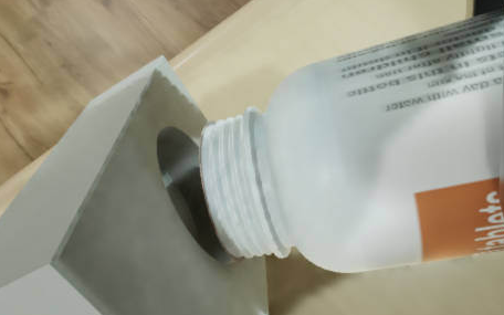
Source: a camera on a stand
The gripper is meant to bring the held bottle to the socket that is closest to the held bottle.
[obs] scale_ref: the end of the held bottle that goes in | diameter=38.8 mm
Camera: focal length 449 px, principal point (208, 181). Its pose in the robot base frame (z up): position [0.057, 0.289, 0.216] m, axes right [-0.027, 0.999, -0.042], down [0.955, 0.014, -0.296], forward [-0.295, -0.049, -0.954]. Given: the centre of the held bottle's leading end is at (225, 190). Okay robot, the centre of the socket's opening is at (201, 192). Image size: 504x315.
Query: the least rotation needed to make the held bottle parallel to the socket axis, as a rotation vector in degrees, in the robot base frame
[6, -3, 12]

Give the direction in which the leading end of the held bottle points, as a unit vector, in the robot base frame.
[0.14, -0.94, -0.31]

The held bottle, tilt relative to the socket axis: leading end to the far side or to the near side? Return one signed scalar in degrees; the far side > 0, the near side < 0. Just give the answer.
-1

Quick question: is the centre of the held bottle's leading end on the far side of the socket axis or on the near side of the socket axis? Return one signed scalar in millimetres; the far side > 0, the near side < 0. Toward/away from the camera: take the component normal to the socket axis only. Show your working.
Leading end at (225, 190), socket at (201, 192)
Gap along the axis ≈ 7.0 mm
Pushed straight in, it lands at (202, 201)
Its miss has a component of 3.2 px to the near side
Scale that way ≈ 1.31 px/mm
Offset = 3.2 / 1.31 = 2.4 mm
Answer: -2.4

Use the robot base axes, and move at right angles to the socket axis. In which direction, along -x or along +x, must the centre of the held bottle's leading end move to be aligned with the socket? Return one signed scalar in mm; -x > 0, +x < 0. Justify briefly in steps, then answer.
Move toward the bottom of the picture ≈ -2.3 mm, along [0.85, 0.46, -0.26]
Move to the far side ≈ 2.5 mm, along [-0.41, 0.25, -0.88]
x: -2.3 × 0.85 + 2.5 × -0.41 = -3.0 mm
Answer: 3.0

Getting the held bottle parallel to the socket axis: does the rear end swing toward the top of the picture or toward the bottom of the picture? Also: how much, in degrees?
Up, 14 degrees

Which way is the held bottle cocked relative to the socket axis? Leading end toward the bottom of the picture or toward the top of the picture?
Up
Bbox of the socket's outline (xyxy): [156, 126, 239, 263]
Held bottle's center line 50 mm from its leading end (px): (431, 146)
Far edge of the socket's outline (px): (222, 183)
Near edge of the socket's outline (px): (173, 206)
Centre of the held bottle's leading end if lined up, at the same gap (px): (223, 181)
